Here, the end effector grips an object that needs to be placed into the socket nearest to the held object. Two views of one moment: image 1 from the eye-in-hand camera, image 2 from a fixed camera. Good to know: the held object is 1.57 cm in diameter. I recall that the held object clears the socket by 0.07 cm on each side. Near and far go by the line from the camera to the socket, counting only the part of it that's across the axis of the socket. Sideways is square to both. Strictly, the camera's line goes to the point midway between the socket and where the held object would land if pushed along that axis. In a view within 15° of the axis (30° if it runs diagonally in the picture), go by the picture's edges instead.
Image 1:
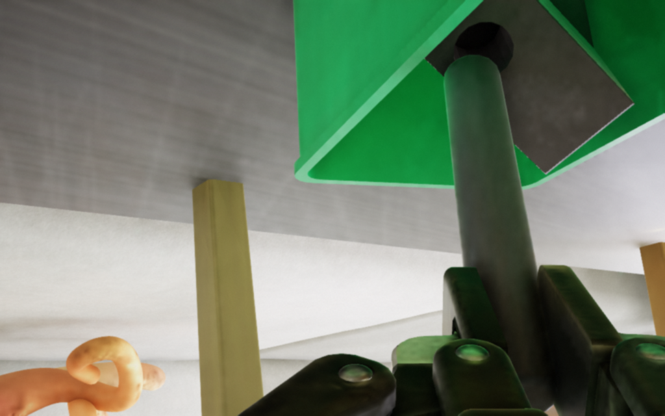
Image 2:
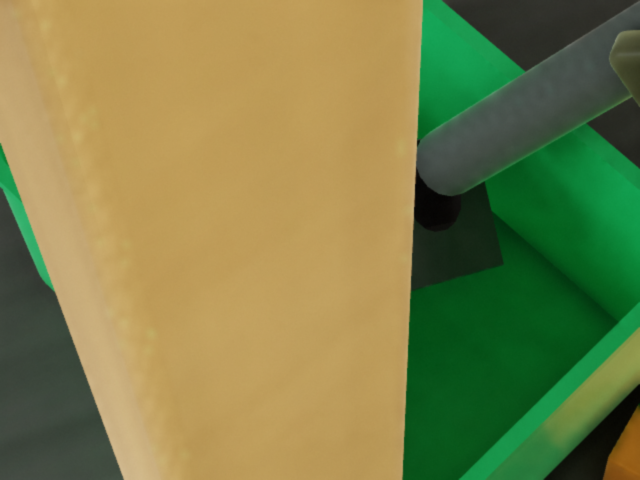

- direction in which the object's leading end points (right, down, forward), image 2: [-0.46, 0.27, 0.85]
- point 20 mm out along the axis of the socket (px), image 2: [492, 182]
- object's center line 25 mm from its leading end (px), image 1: [479, 131]
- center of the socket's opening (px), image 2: [433, 195]
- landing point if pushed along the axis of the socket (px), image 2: [425, 168]
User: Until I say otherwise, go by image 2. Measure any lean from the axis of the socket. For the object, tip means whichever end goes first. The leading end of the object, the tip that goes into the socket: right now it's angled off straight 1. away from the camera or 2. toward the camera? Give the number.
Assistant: 1
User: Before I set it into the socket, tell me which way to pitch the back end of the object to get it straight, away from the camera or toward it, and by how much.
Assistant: Away from the camera by 9°
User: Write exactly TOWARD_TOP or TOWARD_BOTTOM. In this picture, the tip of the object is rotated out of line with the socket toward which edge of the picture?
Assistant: TOWARD_BOTTOM
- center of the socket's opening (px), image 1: [483, 51]
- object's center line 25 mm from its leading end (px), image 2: [498, 131]
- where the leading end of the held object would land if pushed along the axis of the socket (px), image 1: [468, 67]
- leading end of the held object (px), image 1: [471, 75]
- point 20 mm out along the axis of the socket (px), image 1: [494, 77]
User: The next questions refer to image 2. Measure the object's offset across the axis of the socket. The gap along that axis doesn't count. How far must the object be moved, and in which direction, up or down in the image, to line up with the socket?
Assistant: 6.4 mm down
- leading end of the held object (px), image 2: [442, 165]
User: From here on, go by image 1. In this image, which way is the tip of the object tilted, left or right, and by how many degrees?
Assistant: Right, 6 degrees
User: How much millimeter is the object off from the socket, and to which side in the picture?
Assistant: 5.6 mm to the left
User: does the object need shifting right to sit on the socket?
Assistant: yes
